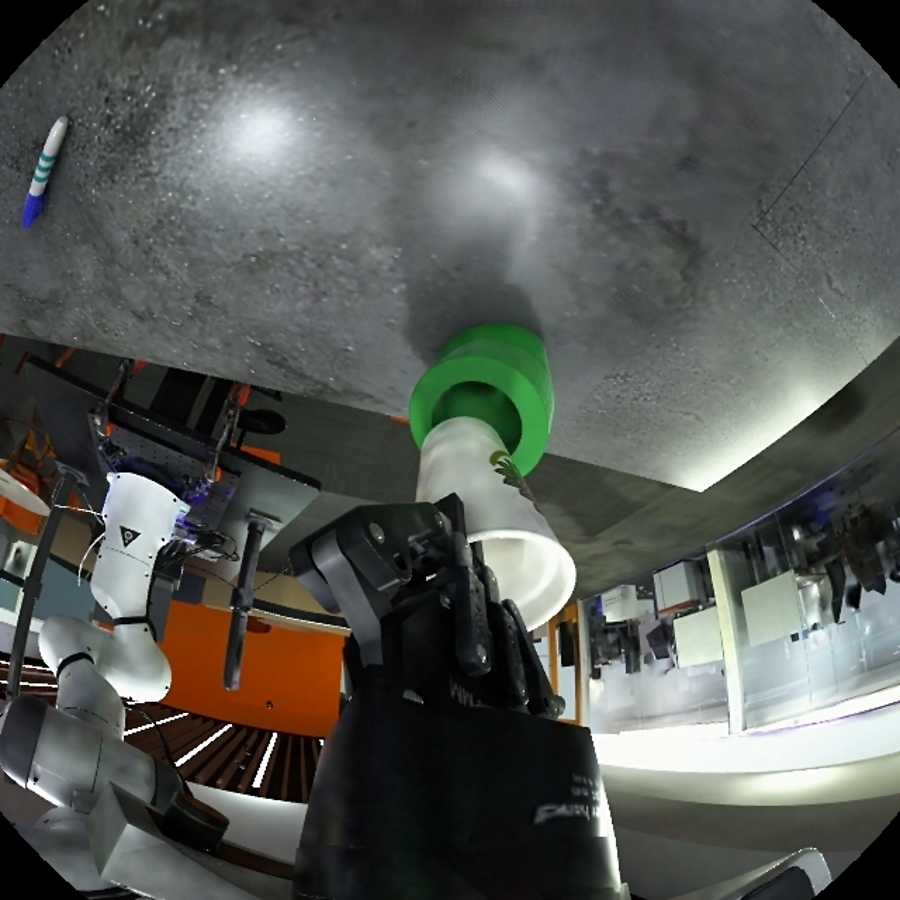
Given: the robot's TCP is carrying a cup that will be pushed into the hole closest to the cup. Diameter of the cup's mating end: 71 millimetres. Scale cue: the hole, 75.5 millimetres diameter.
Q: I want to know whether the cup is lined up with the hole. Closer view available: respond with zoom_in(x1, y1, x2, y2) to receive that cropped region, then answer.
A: zoom_in(310, 380, 580, 650)
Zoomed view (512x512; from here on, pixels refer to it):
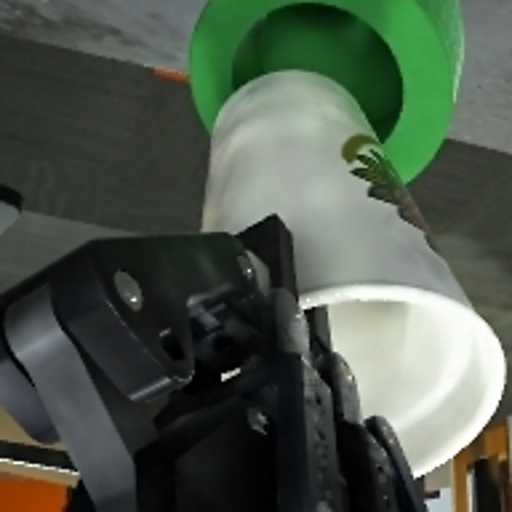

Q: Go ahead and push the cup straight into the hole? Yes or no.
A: No. Swing the cup's rear end 22 degrees left, pivoting on its leading end. Move the cup 7.9 mm right and 19.1 mm up in the image. Then guide it straight in.

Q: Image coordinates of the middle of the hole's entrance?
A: (315, 87)

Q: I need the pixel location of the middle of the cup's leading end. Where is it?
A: (288, 137)

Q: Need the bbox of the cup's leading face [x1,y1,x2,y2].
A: [212, 68, 363, 199]

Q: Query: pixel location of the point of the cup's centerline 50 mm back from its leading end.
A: (303, 206)

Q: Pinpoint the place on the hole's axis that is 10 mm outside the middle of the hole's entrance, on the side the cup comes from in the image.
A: (309, 97)

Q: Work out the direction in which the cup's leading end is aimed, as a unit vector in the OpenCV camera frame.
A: [-0.08, -0.50, 0.86]

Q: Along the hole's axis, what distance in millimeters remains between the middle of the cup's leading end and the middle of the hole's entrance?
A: 12.1 mm

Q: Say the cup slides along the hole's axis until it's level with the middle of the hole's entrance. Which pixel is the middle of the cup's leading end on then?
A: (296, 125)
